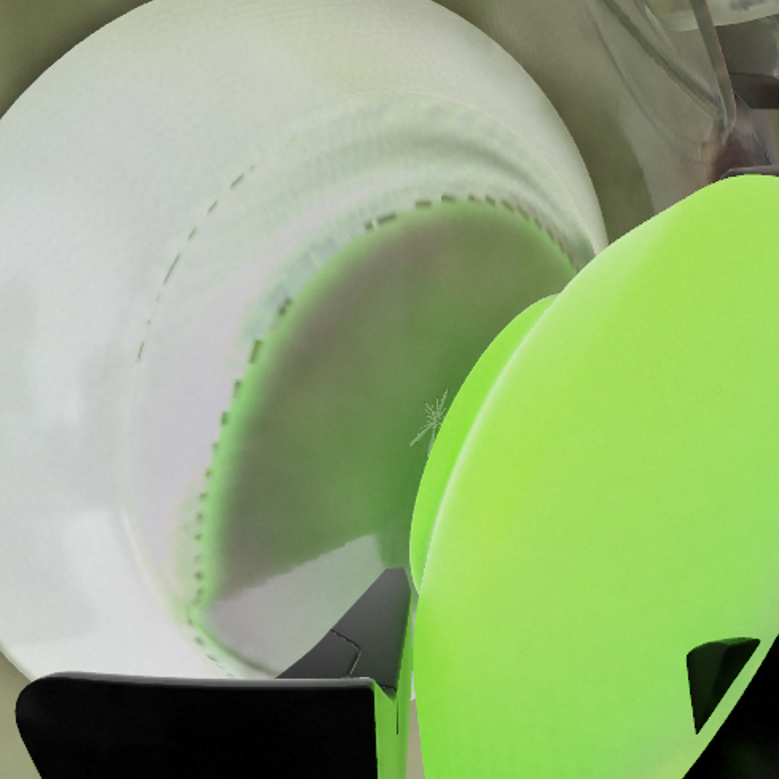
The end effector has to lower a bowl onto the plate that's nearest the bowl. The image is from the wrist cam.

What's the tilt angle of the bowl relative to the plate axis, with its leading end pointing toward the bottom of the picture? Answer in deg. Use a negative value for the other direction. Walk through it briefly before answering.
Leading end at (527, 462)
50 mm back along its center line: (710, 555)
If it were straight, that would be at (712, 536)
The difference has a component of 19.3 px toward the bottom of the picture
At about 4.8 px/mm, that's 19.3 / 4.8 = 4.0 mm
Its back end leans asin(4.0 / 50) = 5° that way, so its leading end points toward the top of the picture
Final answer: -5

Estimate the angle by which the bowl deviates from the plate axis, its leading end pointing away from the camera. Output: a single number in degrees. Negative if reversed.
-10

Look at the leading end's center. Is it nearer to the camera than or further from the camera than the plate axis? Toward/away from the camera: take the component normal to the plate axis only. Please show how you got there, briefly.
Leading end at (527, 462), plate at (444, 422)
Gap along the axis ≈ 12.3 mm
Pushed straight on, it lands at (490, 448)
Its miss has a component of 52.4 px further from the camera
Scale that way ≈ 2.62 px/mm
Offset = 52.4 / 2.62 = 20.0 mm
Final answer: Further
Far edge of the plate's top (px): (585, 476)
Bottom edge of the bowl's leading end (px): (455, 612)
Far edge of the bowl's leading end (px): (578, 478)
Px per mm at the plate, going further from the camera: 2.9
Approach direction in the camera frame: [-0.61, -0.33, 0.72]
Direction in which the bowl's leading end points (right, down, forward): [-0.70, -0.42, 0.57]
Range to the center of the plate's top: 12.9 cm
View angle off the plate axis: 47 degrees
